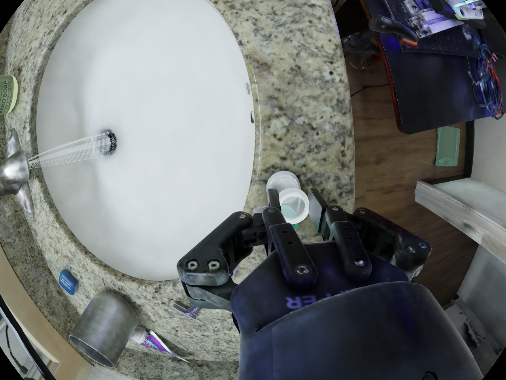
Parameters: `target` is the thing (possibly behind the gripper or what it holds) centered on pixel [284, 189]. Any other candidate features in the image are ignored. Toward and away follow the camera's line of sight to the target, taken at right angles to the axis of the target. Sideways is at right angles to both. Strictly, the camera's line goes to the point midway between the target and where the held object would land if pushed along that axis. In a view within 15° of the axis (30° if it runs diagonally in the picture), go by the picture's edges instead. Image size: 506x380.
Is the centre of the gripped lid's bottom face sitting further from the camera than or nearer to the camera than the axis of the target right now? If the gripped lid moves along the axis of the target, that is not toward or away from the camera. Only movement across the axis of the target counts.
Further

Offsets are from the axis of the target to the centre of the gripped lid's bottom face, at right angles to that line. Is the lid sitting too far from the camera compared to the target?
Yes
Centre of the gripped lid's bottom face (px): [291, 204]
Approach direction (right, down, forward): [0.00, -0.31, 0.95]
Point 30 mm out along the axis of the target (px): [289, 202]
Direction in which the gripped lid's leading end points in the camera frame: [0.00, -0.32, 0.95]

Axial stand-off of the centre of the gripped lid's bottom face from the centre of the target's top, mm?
Can't tell exactly from this far: probably 0 to 12 mm. A closer look would settle it.
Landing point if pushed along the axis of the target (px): [290, 202]
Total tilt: 0 deg
